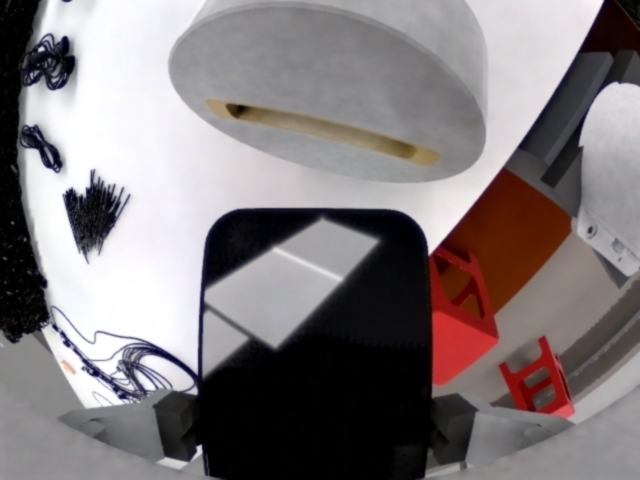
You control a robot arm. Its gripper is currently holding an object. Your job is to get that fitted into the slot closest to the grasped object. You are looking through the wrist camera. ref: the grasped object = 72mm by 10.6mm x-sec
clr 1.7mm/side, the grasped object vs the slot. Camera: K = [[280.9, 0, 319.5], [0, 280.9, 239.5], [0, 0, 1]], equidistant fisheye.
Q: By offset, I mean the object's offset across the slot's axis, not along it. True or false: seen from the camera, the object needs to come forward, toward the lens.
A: False
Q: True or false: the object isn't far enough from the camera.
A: True
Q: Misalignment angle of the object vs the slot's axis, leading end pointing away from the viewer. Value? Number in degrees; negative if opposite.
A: +15.7
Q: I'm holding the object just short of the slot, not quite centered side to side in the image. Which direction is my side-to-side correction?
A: Leftward.
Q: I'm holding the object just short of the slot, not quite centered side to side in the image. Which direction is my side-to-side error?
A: Rightward.
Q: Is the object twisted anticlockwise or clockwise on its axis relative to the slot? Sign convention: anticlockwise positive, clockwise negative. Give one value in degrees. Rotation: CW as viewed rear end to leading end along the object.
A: +0.5
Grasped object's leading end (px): (316,211)
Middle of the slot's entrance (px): (318,127)
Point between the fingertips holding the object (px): (314,421)
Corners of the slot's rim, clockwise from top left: (222,102), (420,148), (409,160), (233,118)
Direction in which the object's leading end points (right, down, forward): [0.01, -0.96, 0.28]
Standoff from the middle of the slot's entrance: 31.8 mm
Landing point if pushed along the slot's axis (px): (340,125)
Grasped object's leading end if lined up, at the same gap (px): (294,207)
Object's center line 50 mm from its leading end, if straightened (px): (277,353)
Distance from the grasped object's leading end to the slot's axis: 10.4 mm
